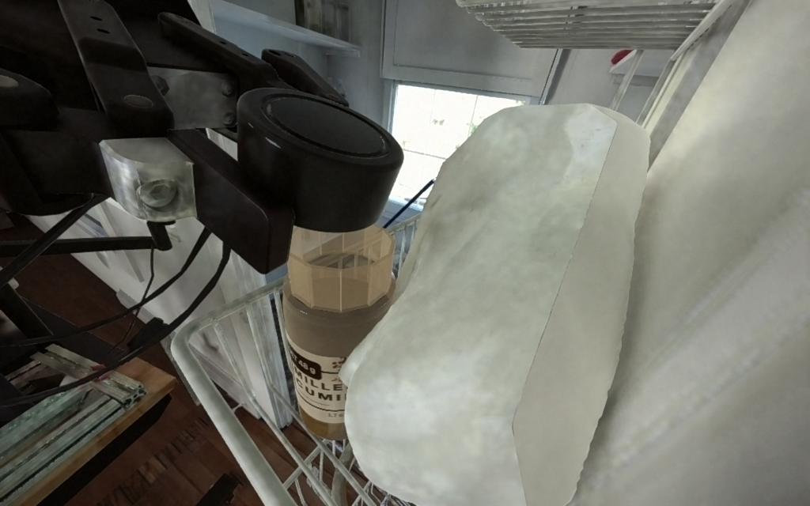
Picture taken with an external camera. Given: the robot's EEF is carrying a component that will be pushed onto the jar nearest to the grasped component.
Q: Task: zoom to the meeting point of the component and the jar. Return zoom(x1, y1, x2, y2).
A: zoom(160, 40, 430, 310)
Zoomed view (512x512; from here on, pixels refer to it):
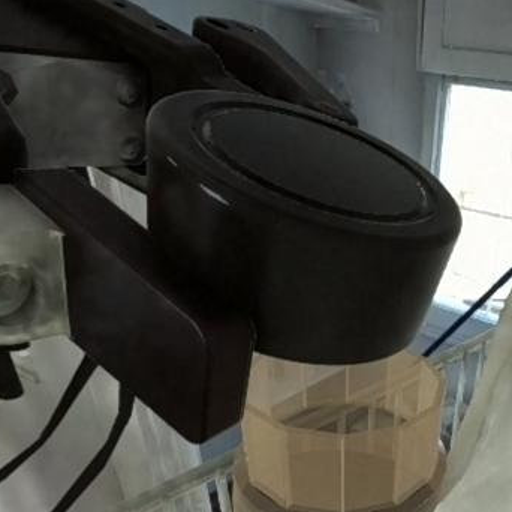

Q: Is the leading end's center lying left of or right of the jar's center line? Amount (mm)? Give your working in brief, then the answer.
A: Leading end at [300, 279], jar at [344, 377]
Gap along the axis ≈ 17.3 mm
Pushed straight on, it lands at [305, 369]
Its miss has a component of 38.7 px left
Scale that way ≈ 5.54 px/mm
Offset = 38.7 / 5.54 = 7.0 mm
Answer: left, 7.0 mm

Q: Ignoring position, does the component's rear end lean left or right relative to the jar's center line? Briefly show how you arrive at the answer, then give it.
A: Leading end at [300, 279]
20 mm back along its center line: [325, 162]
If it were straight, that would be at [293, 148]
The difference has a component of 31.3 px right
At about 7.17 px/mm, that's 31.3 / 7.17 = 4.4 mm
Its rear end leans asin(4.4 / 20) = 13° that way, so its leading end points left
Answer: right

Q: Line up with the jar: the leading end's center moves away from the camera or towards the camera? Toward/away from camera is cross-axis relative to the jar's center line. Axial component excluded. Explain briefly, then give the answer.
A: Leading end at [300, 279], jar at [344, 377]
Gap along the axis ≈ 17.3 mm
Pushed straight on, it lands at [305, 369]
Its miss has a component of 9.1 px away from the camera
Scale that way ≈ 2.65 px/mm
Offset = 9.1 / 2.65 = 3.4 mm
Answer: towards

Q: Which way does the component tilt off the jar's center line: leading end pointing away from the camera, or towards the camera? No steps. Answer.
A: away

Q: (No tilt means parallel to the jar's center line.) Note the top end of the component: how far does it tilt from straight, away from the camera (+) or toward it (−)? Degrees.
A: -12°
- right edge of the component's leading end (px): [421, 306]
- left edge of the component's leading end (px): [150, 245]
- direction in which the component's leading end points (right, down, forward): [-0.38, 0.70, 0.61]
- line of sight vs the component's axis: 59°
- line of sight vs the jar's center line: 60°
